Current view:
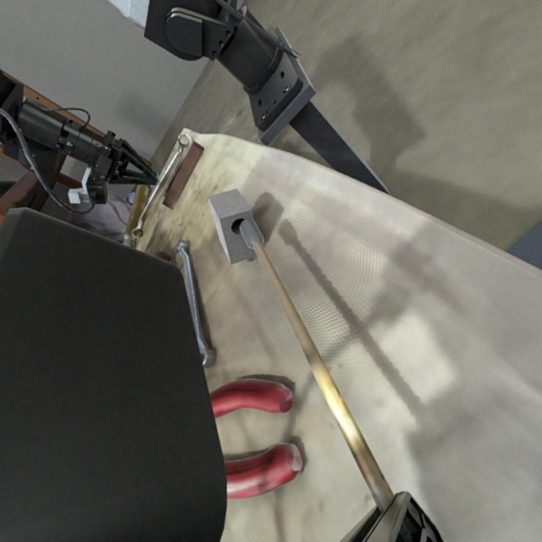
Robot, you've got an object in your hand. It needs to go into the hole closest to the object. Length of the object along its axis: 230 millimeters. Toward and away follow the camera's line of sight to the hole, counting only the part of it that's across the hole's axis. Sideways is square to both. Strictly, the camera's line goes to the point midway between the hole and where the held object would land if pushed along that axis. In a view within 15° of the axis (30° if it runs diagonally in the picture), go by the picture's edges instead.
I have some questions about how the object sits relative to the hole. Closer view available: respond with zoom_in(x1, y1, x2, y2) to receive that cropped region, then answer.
zoom_in(190, 170, 290, 270)
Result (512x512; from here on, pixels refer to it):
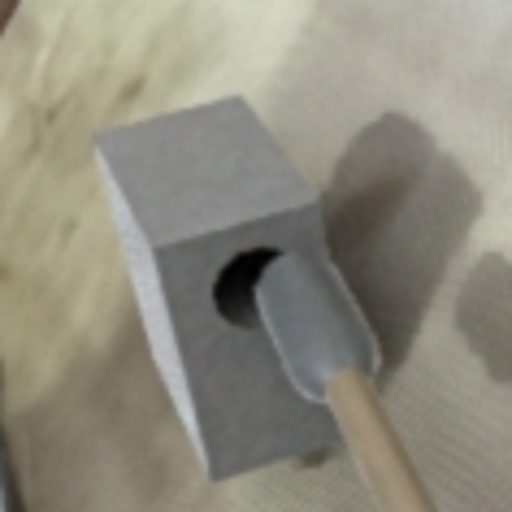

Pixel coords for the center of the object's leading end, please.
(297, 288)

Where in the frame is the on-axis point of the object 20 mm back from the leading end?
(332, 357)

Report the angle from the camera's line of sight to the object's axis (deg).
34.5

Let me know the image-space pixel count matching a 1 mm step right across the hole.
6.0

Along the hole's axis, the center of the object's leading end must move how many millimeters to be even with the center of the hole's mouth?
10.2 mm

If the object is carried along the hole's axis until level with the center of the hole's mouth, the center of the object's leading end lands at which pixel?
(278, 258)

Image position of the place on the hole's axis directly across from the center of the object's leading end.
(276, 319)

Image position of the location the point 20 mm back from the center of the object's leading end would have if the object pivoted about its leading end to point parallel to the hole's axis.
(340, 353)

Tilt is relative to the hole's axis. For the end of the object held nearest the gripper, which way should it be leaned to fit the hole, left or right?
right

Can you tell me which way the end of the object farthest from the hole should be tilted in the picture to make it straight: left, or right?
Right

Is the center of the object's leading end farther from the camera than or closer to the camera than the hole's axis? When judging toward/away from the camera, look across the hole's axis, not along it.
Closer

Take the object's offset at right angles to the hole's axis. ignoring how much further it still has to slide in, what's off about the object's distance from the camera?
it's too close
